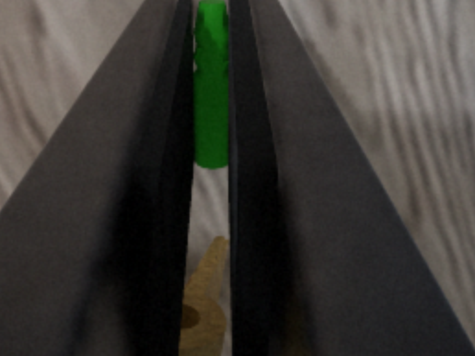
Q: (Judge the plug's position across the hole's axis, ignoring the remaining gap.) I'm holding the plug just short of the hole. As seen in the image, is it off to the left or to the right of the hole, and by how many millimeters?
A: To the right, 2 mm
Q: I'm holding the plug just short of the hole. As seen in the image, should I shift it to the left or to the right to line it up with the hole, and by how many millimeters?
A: To the left, 2 mm
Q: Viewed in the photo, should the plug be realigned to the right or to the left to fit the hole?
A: Left
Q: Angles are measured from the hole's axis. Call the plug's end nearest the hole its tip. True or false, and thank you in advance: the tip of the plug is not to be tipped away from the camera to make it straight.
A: True
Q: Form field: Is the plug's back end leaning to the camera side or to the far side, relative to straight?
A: The back end leans 10° to the camera side.
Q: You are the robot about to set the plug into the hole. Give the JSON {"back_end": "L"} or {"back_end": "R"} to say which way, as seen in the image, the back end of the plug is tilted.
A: {"back_end": "L"}
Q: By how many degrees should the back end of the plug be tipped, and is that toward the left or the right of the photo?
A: 8°, toward the right.
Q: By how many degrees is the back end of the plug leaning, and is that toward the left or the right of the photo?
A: 8°, toward the left.
